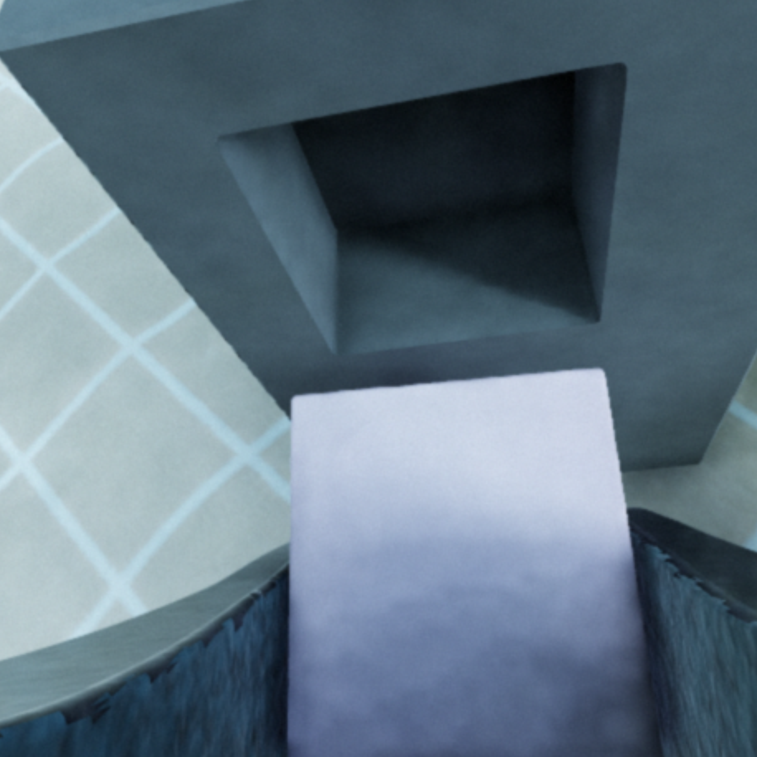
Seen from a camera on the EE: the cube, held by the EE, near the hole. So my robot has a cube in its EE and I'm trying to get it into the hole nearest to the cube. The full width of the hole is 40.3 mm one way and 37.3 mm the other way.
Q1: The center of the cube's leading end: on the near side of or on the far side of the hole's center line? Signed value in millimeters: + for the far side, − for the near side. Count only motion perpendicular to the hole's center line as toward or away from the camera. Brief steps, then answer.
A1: Leading end at [456, 418], hole at [444, 248]
Gap along the axis ≈ 9.5 mm
Pushed straight in, it lands at [451, 360]
Its miss has a component of 110.8 px to the far side
Scale that way ≈ 4.43 px/mm
Offset = 110.8 / 4.43 = 25.0 mm
Final answer: 25.0

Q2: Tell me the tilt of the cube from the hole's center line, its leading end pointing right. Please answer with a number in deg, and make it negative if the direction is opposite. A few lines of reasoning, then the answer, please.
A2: Leading end at [456, 418]
30 mm back along its center line: [472, 652]
If it were straight, that would be at [476, 650]
The difference has a component of 4.5 px left
At about 8.35 px/mm, that's 4.5 / 8.35 = 0.5 mm
Its tail end leans asin(0.5 / 30) = 1° that way, so its leading end points right
Final answer: 1

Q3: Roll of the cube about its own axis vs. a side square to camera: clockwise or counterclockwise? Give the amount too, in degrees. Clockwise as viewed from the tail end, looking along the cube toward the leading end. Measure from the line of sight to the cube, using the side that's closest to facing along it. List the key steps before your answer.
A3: Across its leading end, its midline runs from [331, 429] to [586, 407]
Square to the camera, that would run from [330, 427] to [585, 410]
So it's rolled about 3° counterclockwise
Final answer: Counterclockwise, 3°

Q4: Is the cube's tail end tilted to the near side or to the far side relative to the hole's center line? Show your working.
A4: If it were straight, the cube would be seen about 64° from end-on
It's seen about 74° from end-on
Its tail end leans 74 - 64 = 10° to the far side, so its leading end points to the near side
Final answer: Far side

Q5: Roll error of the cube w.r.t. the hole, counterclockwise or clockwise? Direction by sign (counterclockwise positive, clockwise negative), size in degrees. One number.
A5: -2

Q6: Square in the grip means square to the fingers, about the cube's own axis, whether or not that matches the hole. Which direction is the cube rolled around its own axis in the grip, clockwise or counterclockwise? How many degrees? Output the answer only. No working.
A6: Counterclockwise, 1°

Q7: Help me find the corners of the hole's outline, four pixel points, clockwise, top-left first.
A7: [211, 136], [629, 60], [600, 322], [335, 358]

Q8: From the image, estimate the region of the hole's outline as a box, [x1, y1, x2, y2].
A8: [211, 60, 629, 358]

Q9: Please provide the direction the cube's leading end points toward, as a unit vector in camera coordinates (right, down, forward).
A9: [-0.05, -0.94, 0.34]

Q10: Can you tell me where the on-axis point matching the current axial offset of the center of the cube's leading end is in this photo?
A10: [450, 316]
